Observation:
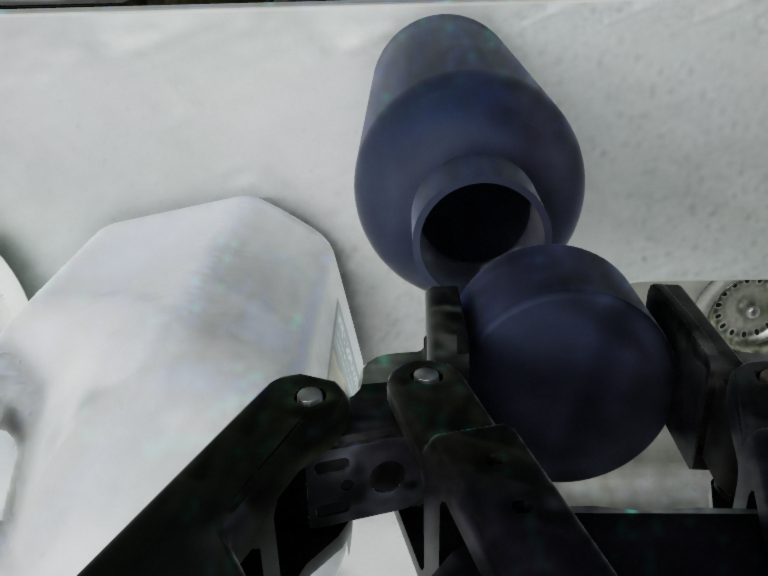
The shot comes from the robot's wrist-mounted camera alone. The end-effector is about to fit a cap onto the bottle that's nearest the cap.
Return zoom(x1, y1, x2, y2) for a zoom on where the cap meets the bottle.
zoom(300, 50, 730, 480)
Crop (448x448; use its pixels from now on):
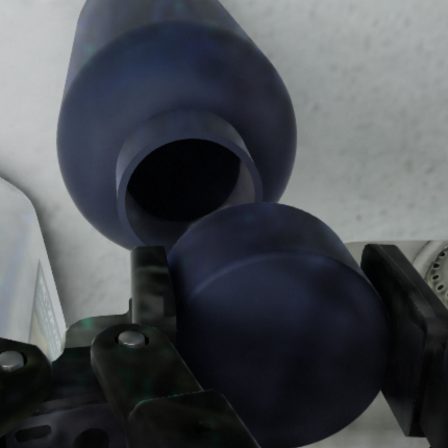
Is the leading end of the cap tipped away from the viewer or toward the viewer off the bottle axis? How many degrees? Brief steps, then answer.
Leading end at (254, 293)
20 mm back along its center line: (271, 338)
If it were straight, that would be at (271, 342)
The difference has a component of 3.5 px toward the viewer
At about 4.43 px/mm, that's 3.5 / 4.43 = 0.8 mm
Its tail end leans asin(0.8 / 20) = 2° that way, so its leading end points away from the viewer
Answer: 2° away
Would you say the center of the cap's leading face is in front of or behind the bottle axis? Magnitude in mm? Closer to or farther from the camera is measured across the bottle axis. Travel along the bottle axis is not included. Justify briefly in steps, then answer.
Leading end at (254, 293), bottle at (189, 201)
Gap along the axis ≈ 35.0 mm
Pushed straight on, it lands at (231, 228)
Its miss has a component of 38.8 px away from the viewer
Scale that way ≈ 3.65 px/mm
Offset = 38.8 / 3.65 = 10.6 mm
Answer: 10.6 mm behind
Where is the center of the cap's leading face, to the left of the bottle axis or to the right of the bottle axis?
right
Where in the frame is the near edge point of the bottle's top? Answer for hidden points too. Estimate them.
(168, 133)
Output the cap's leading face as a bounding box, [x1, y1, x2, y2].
[156, 201, 354, 378]
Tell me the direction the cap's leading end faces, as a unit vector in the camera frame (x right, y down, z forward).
[0.03, -0.38, 0.92]
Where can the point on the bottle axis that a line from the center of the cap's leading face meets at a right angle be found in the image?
(204, 261)
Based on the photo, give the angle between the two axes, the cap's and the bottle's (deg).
2
